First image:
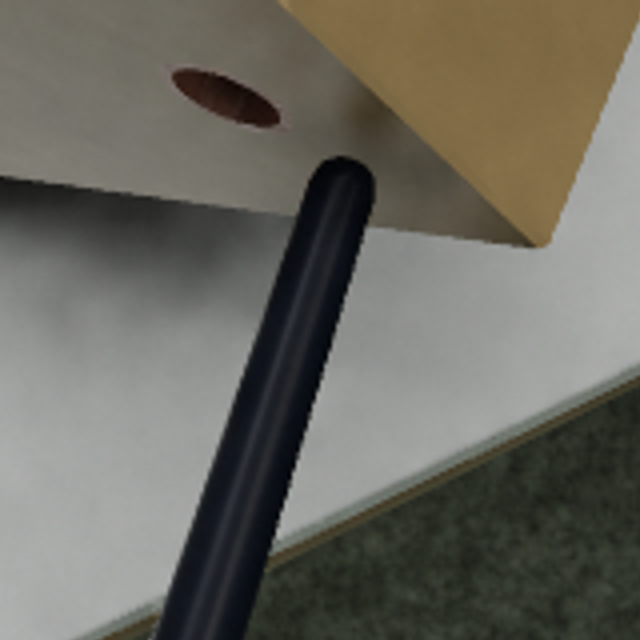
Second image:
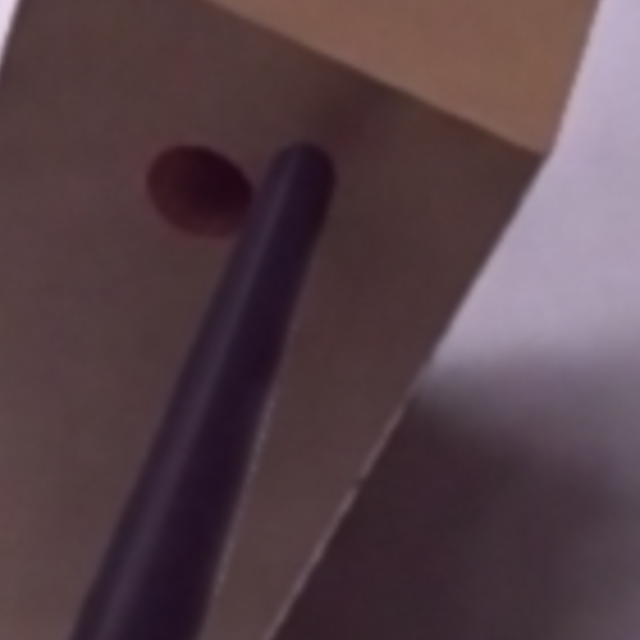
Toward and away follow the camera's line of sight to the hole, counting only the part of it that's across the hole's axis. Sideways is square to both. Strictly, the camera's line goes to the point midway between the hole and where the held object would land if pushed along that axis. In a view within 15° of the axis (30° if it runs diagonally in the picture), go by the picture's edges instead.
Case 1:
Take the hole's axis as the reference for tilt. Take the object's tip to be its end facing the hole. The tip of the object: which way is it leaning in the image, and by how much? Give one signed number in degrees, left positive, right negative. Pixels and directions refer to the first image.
4.5°
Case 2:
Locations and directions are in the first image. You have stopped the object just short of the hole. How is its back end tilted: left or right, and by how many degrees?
Right, 4.5°
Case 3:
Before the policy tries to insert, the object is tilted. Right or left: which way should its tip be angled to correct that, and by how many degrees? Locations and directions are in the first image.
Right, 4.5 degrees
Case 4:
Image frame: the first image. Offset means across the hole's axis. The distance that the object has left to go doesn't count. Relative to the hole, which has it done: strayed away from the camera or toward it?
toward
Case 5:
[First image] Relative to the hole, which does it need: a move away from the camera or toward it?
away
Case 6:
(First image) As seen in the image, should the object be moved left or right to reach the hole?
Left
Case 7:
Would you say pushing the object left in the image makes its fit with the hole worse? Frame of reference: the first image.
No
